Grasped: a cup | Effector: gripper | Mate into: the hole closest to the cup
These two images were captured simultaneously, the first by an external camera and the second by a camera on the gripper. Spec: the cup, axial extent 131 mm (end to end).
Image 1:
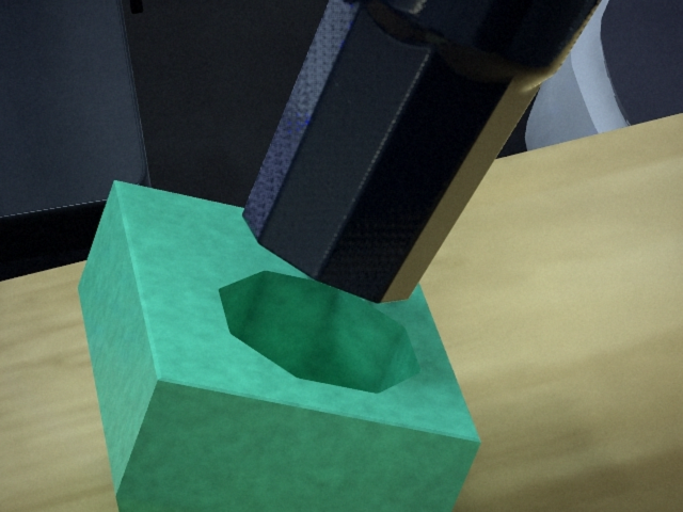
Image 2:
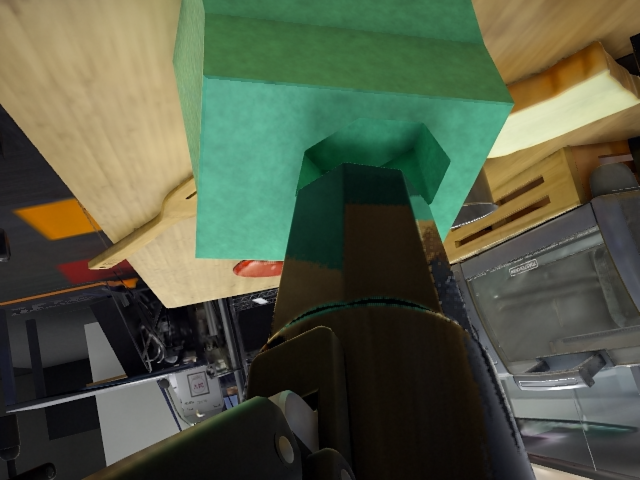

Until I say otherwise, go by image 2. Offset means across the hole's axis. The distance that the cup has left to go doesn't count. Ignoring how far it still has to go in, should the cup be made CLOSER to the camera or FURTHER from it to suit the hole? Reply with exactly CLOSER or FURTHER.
CLOSER

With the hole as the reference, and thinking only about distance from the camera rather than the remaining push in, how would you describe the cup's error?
Further from the camera than the target

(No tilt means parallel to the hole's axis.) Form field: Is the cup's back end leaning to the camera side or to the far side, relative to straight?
The back end leans 12° to the camera side.

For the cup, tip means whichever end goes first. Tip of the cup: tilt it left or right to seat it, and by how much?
Left by 4°

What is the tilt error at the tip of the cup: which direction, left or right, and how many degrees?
Right, 4°

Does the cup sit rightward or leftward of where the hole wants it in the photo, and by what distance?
Leftward, 8.5 mm
